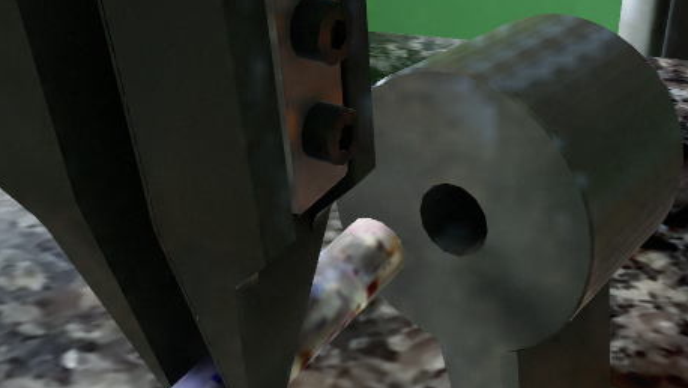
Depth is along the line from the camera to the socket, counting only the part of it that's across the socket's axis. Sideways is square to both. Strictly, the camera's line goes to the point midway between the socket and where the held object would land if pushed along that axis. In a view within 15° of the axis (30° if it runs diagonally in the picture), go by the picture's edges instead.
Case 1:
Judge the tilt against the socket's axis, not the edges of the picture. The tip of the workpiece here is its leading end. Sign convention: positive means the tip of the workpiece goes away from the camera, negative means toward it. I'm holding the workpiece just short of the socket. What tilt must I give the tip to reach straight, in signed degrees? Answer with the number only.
8
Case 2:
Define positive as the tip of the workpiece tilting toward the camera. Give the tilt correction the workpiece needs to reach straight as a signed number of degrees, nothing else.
-8
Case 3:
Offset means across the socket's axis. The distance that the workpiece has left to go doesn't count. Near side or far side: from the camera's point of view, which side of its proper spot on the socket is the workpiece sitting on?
Far side
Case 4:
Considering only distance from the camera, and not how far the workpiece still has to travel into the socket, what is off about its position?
It is too far from the camera
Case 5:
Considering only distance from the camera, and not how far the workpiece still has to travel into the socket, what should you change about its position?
Move it closer to the camera
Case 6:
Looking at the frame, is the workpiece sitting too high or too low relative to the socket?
Too high
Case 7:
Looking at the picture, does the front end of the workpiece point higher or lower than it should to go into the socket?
higher
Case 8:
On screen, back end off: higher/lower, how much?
Lower, 8°
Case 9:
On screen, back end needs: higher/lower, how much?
Higher, 8°
